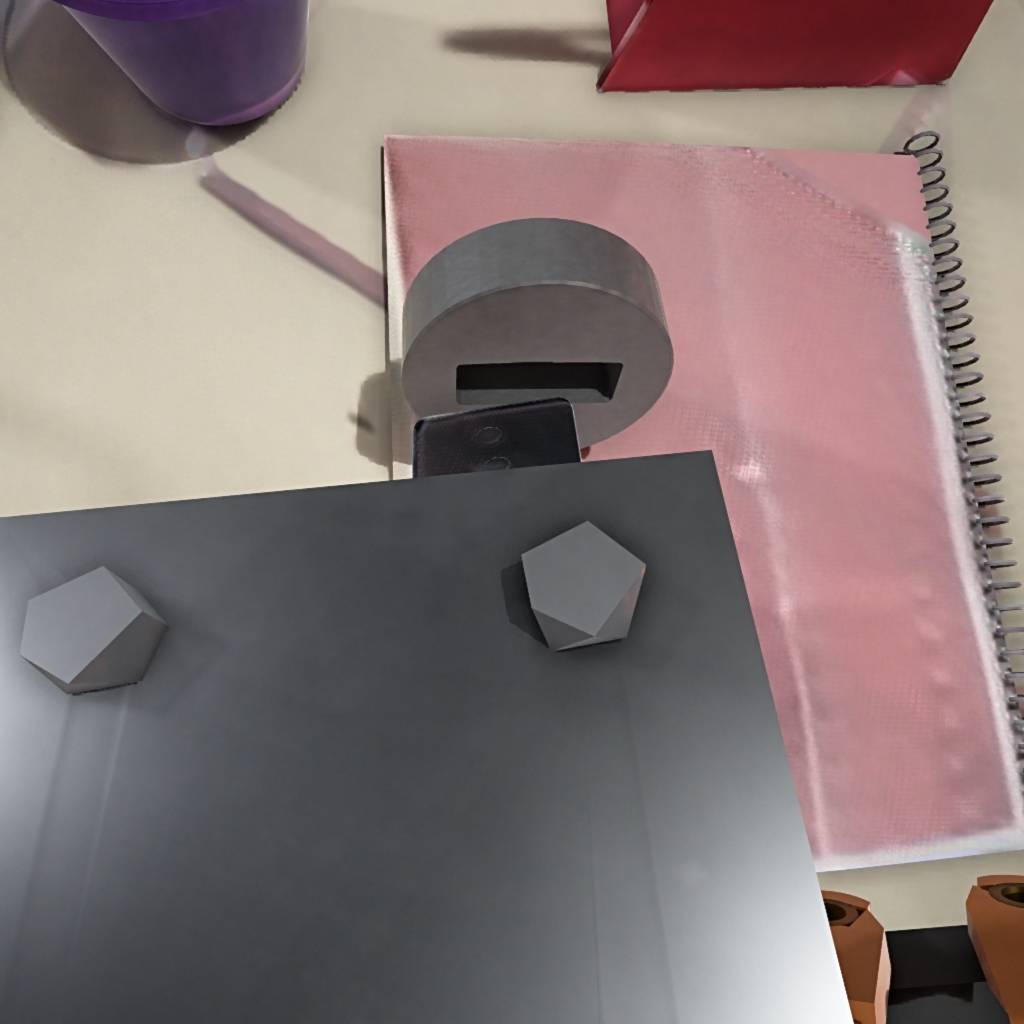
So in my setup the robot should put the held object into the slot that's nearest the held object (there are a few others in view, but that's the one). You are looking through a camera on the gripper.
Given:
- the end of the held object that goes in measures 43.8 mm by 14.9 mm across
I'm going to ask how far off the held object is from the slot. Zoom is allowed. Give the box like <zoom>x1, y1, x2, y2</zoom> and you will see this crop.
<zoom>240, 210, 640, 610</zoom>
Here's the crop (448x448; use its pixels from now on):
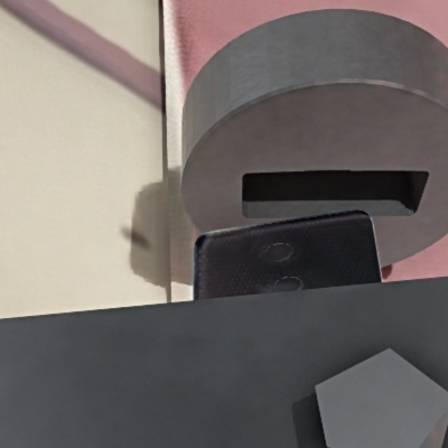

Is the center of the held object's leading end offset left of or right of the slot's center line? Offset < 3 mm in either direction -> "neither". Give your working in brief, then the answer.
Leading end at (284, 237), slot at (333, 194)
Gap along the axis ≈ 16.9 mm
Pushed straight in, it lands at (281, 184)
Its miss has a component of 51.2 px left
Scale that way ≈ 3.84 px/mm
Offset = 51.2 / 3.84 = 13.3 mm
Final answer: Left

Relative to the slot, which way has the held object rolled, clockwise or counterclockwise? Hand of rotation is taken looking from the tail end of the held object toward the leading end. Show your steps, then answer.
Across its leading end, its midline runs from (204, 250) to (366, 225)
Matched to the slot, that would run from (201, 239) to (366, 236)
So it's rolled about 11° counterclockwise
Final answer: Counterclockwise

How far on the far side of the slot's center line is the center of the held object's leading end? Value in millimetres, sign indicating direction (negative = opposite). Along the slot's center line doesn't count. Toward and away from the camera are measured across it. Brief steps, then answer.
Leading end at (284, 237), slot at (333, 194)
Gap along the axis ≈ 16.9 mm
Pushed straight in, it lands at (281, 184)
Its miss has a component of 14.4 px toward the camera
Scale that way ≈ 2.46 px/mm
Offset = 14.4 / 2.46 = 5.9 mm
Final answer: -5.9

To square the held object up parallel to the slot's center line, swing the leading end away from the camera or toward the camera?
Toward

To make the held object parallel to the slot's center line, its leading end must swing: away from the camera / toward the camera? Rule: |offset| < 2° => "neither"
Toward

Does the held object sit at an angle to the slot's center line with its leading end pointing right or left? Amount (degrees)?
Left, 1°

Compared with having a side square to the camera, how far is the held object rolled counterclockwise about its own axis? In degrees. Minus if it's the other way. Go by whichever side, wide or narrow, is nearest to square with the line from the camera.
+6

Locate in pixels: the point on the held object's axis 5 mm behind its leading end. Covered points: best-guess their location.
(286, 253)

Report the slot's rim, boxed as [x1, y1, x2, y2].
[241, 168, 430, 218]

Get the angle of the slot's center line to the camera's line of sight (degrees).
51°

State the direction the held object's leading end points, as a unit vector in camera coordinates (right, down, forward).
[-0.07, -0.81, 0.58]

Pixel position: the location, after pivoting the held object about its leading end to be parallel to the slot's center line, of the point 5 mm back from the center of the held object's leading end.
(285, 254)
